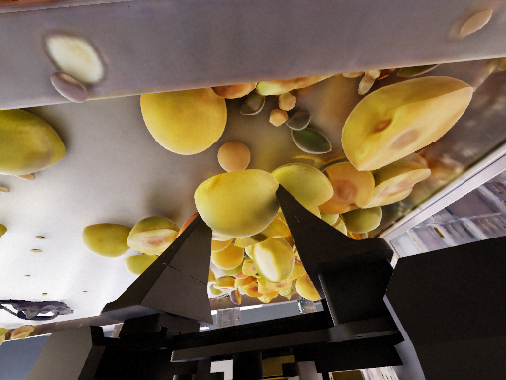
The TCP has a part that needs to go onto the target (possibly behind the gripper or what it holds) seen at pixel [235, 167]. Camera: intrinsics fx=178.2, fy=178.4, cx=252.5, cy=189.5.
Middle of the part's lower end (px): [238, 195]
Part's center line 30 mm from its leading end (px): [242, 232]
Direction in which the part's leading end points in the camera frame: [-0.14, -0.79, 0.60]
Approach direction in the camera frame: [-0.13, -0.79, 0.60]
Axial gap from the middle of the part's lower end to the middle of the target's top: 33.8 mm
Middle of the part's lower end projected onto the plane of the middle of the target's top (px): [235, 164]

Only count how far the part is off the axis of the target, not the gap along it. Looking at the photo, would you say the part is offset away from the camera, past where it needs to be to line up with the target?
No
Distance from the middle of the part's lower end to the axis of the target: 3.4 mm
